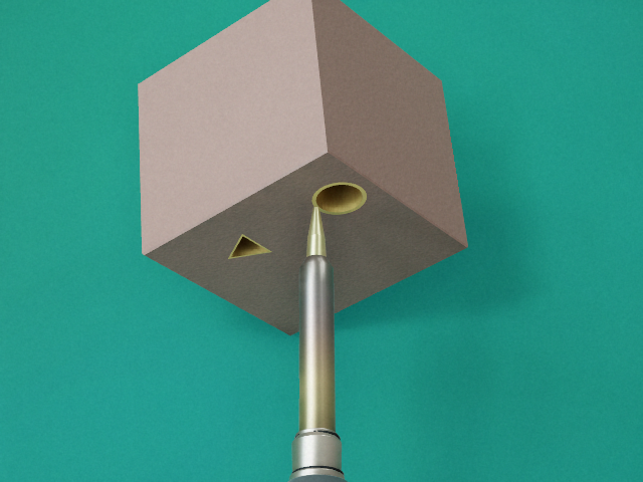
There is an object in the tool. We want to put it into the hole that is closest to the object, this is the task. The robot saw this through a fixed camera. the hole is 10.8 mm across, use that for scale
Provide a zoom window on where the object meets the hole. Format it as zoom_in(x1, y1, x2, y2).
zoom_in(240, 140, 390, 290)
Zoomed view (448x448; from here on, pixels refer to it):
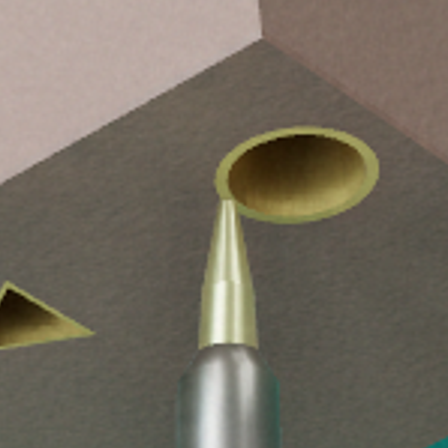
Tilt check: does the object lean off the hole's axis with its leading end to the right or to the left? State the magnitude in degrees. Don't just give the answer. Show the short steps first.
Leading end at (227, 198)
10 mm back along its center line: (227, 313)
If it were straight, that would be at (237, 305)
The difference has a component of 10.8 px to the left
At about 13.26 px/mm, that's 10.8 / 13.26 = 0.8 mm
Its tail end leans asin(0.8 / 10) = 5° that way, so its leading end points to the right
Answer: 5° right
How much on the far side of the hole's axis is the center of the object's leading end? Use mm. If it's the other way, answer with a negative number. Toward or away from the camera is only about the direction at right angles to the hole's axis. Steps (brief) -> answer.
Leading end at (227, 198), hole at (297, 175)
Gap along the axis ≈ 3.4 mm
Pushed straight in, it lands at (223, 162)
Its miss has a component of 20.4 px nearer to the camera
Scale that way ≈ 7.52 px/mm
Offset = 20.4 / 7.52 = 2.7 mm
Answer: -2.7
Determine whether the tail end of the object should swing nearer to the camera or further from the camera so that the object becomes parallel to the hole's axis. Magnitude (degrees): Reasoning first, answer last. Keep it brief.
If it were straight, the object would be seen about 55° from end-on
It's seen about 61° from end-on
Its tail end leans 61 - 55 = 6° further from the camera, so its leading end points nearer to the camera
Answer: 6° nearer
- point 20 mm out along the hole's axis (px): (320, 390)
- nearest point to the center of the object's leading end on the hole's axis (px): (301, 211)
